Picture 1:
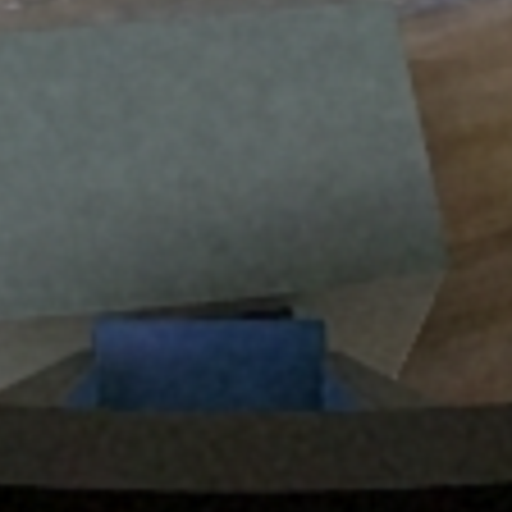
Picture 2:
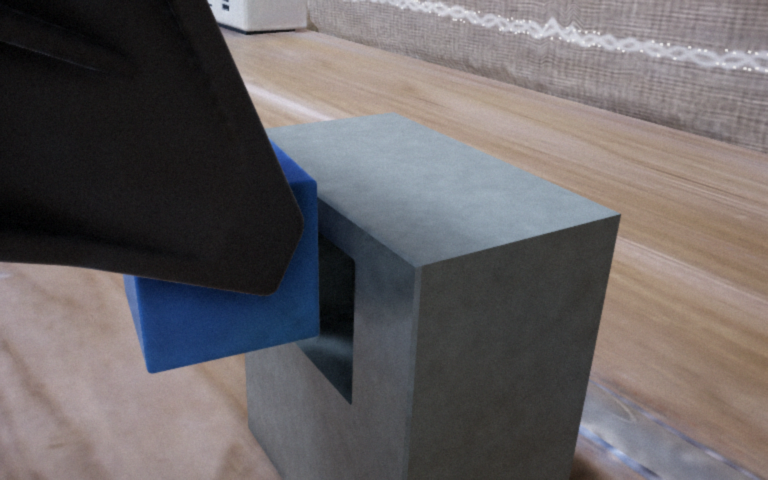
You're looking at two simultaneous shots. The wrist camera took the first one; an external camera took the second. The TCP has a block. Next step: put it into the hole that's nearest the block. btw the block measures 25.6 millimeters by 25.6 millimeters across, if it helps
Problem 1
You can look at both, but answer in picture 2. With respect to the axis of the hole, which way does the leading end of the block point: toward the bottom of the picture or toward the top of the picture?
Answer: Down

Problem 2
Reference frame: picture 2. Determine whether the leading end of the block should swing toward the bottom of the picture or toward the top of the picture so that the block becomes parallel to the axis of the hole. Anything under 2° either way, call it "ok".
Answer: Up

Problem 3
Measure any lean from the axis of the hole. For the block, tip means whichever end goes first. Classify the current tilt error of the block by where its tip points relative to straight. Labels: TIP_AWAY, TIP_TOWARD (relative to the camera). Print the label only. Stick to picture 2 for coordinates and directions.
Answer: TIP_TOWARD

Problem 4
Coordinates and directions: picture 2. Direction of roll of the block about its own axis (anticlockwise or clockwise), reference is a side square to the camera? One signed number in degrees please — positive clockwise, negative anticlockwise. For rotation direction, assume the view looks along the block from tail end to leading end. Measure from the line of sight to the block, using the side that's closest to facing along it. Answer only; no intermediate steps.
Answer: 25

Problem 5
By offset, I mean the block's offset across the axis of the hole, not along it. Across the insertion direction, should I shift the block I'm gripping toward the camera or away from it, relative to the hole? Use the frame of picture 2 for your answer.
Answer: I should shift it away from the camera.

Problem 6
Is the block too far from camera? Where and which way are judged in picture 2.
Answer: No
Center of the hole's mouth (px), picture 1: (204, 346)
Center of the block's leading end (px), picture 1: (211, 347)
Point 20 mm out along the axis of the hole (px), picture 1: (224, 493)
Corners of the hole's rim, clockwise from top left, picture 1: (91, 327), (315, 303), (301, 360), (105, 381)
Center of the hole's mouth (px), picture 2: (314, 299)
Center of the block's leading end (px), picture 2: (292, 230)
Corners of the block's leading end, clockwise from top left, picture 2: (265, 131), (318, 180), (321, 337), (272, 267)
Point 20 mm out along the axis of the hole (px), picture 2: (201, 329)
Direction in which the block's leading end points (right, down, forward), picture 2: [0.91, -0.16, 0.39]
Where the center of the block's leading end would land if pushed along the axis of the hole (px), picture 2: (315, 225)
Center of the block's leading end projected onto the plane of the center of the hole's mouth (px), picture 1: (206, 315)

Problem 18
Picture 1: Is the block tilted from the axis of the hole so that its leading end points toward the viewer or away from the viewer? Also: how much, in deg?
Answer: 0°

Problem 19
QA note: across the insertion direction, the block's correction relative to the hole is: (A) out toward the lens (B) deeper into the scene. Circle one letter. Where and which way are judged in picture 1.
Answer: B
